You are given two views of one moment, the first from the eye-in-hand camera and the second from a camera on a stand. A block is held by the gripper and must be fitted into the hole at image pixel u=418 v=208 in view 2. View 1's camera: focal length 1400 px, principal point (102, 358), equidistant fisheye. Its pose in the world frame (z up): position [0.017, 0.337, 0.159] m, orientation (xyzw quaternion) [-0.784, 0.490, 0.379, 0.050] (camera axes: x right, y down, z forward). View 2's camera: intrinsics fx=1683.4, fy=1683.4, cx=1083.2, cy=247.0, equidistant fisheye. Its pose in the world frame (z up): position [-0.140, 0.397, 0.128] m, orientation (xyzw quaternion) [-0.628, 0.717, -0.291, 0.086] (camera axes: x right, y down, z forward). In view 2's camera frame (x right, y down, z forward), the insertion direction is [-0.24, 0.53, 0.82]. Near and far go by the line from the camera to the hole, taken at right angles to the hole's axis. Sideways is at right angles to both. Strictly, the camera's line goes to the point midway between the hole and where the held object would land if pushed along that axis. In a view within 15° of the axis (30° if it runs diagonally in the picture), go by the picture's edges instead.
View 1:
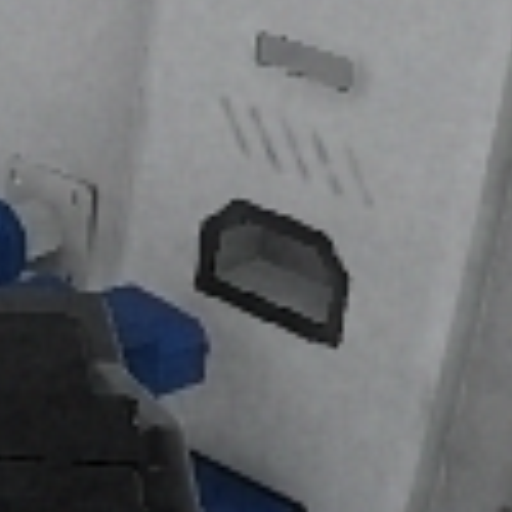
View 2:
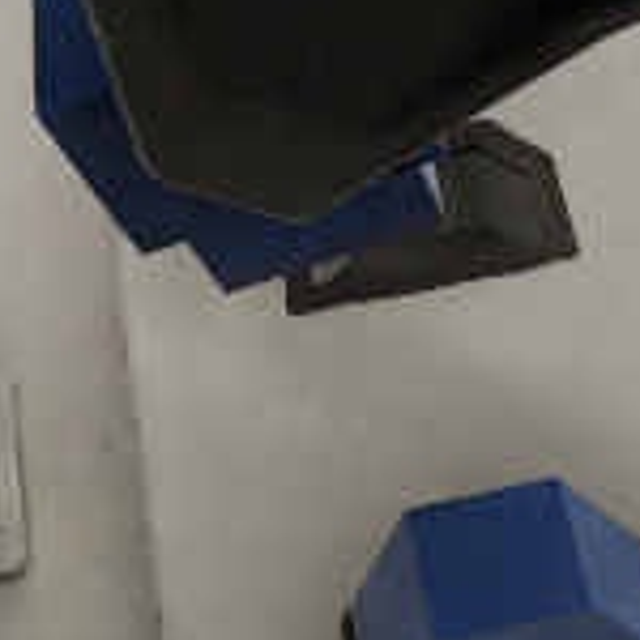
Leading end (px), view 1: (162, 328)
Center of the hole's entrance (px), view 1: (271, 268)
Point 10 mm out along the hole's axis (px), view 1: (227, 288)
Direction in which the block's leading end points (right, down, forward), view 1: [0.76, -0.24, 0.60]
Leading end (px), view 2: (325, 212)
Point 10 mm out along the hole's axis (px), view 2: (407, 134)
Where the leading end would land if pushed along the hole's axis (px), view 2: (348, 305)
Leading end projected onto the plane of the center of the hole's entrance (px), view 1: (221, 301)

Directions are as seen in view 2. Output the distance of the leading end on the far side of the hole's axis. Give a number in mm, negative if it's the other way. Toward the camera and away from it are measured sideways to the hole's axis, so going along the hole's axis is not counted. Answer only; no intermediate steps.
-7.3

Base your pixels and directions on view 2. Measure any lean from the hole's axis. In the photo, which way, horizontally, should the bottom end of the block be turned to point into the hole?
Left

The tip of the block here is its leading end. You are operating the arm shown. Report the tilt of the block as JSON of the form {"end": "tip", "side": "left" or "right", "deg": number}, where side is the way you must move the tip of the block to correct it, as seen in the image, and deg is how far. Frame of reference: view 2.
{"end": "tip", "side": "left", "deg": 10}

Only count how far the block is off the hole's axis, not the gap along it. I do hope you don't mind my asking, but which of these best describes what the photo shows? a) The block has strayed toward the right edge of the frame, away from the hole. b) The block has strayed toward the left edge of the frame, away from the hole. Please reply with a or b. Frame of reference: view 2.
b

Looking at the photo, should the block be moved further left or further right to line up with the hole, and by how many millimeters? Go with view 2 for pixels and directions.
Further right, 6.9 mm
